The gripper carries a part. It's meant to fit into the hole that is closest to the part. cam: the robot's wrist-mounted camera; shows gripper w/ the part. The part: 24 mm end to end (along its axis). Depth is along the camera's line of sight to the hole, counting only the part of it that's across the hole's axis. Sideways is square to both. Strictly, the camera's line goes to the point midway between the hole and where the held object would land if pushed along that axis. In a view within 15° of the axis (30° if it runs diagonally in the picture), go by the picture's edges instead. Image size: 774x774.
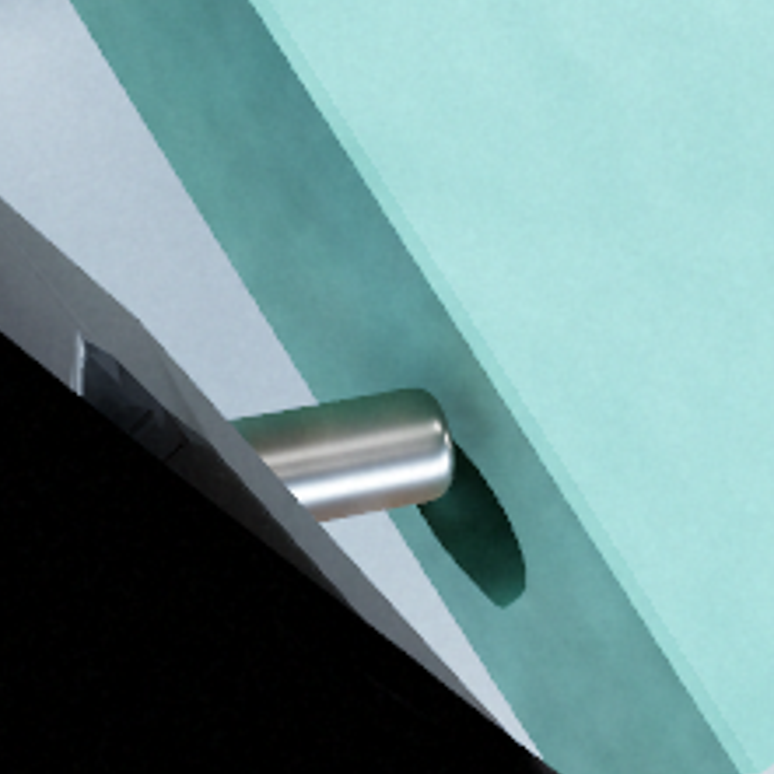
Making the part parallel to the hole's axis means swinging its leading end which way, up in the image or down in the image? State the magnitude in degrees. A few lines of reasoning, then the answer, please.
Leading end at [437, 441]
10 mm back along its center line: [212, 482]
If it were straight, that would be at [241, 561]
The difference has a component of 82.3 px up in the image
At about 24.41 px/mm, that's 82.3 / 24.41 = 3.4 mm
Its rear end leans asin(3.4 / 10) = 20° that way, so its leading end points down in the image
Answer: Up, 20°
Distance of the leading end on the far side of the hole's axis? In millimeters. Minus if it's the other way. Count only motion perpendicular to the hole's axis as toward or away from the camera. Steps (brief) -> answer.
Leading end at [437, 441], hole at [457, 508]
Gap along the axis ≈ 1.2 mm
Pushed straight in, it lands at [460, 426]
Its miss has a component of 45.8 px towards the camera
Scale that way ≈ 7.87 px/mm
Offset = 45.8 / 7.87 = 5.8 mm
Answer: -5.8
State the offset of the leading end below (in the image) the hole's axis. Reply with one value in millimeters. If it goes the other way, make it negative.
-3.0
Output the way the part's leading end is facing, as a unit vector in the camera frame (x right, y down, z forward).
[0.93, -0.13, 0.34]
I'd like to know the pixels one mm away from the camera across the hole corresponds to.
7.4
